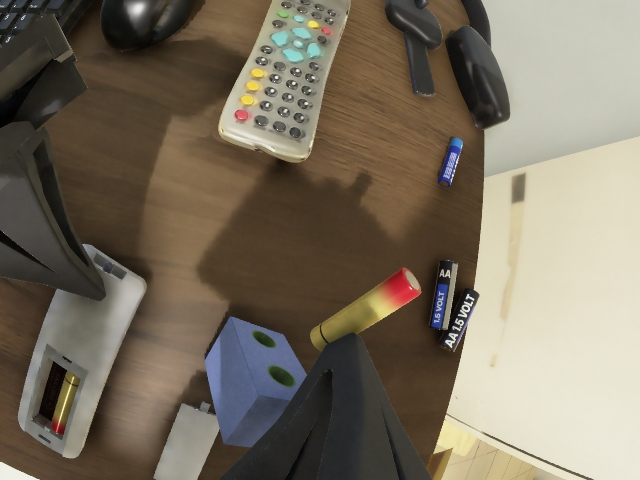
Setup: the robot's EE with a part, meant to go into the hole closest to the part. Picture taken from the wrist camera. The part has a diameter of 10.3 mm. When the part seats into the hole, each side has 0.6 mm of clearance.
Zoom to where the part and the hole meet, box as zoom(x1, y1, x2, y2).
zoom(240, 240, 420, 420)
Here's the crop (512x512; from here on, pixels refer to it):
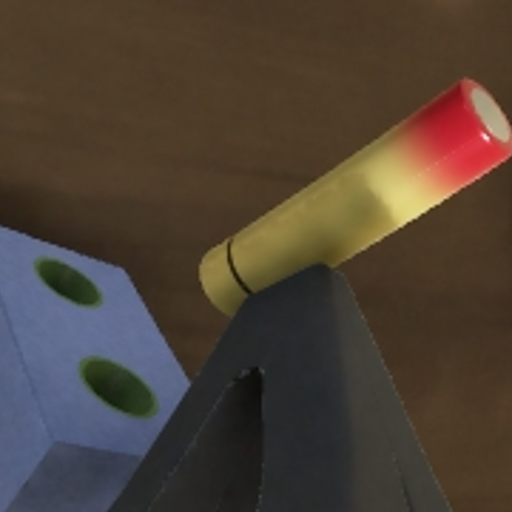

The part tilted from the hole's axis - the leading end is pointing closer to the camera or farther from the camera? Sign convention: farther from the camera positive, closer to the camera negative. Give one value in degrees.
+21

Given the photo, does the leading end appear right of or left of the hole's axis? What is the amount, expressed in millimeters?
3.8 mm right

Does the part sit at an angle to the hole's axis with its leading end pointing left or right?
Left

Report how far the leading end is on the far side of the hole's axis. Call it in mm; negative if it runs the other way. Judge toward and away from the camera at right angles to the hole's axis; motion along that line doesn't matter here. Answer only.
-0.5
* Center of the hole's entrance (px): (118, 386)
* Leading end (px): (222, 287)
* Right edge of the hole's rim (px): (152, 409)
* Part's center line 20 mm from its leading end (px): (332, 219)
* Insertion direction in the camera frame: [-0.53, 0.84, 0.07]
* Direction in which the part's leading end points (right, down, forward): [-0.68, 0.59, 0.45]
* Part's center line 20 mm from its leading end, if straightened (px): (304, 167)
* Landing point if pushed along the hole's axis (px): (139, 403)
